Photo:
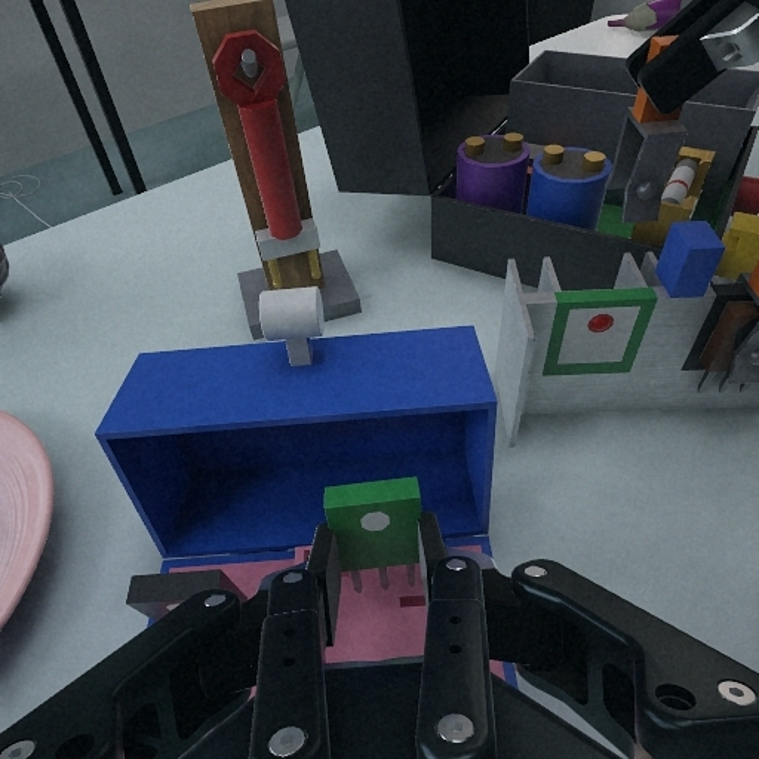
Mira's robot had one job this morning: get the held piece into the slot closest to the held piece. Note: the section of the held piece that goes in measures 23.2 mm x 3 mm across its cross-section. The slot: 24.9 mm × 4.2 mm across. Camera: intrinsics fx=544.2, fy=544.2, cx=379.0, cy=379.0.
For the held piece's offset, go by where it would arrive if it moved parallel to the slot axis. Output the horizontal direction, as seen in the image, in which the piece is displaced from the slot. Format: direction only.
left

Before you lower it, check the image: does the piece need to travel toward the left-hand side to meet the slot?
No

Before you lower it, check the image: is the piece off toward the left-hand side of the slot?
Yes

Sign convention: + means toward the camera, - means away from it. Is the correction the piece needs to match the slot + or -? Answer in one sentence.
The correction is +.

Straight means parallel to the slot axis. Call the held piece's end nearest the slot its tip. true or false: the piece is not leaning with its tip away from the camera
true

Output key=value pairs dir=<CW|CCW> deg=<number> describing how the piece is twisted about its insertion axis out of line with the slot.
dir=CCW deg=2.6

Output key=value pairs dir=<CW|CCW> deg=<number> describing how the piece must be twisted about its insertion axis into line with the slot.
dir=CW deg=2.6
